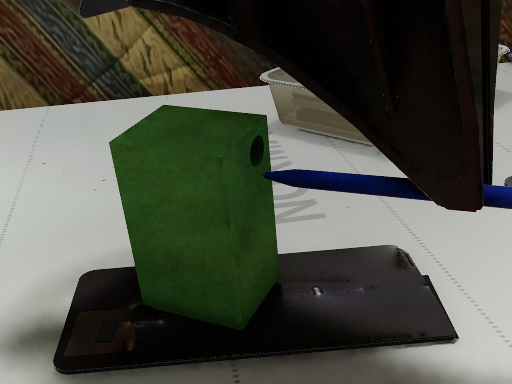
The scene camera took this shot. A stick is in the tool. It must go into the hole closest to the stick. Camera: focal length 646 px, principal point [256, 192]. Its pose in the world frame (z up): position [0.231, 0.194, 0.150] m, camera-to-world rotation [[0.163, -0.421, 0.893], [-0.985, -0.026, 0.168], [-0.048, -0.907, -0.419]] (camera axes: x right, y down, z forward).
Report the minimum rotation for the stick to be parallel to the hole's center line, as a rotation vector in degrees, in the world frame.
[6, -2, 7]

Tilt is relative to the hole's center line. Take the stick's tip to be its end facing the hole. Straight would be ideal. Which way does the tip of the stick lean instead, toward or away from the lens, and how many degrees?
Away from the lens, 9°

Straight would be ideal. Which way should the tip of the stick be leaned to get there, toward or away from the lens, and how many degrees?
Toward the lens, 9°

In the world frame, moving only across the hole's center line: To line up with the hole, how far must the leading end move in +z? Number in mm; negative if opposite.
7.0

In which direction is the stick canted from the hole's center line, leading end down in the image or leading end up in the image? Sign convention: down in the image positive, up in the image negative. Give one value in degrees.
3

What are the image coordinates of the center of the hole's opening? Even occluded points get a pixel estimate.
[257, 151]

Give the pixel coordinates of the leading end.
[263, 175]

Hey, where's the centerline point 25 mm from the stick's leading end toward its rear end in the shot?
[327, 180]

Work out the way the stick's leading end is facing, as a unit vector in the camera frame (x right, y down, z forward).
[-0.83, -0.09, 0.54]

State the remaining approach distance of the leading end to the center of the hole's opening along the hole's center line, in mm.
4.0 mm

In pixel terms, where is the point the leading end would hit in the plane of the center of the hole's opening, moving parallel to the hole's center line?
[253, 173]

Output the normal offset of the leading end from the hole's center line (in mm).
8.1
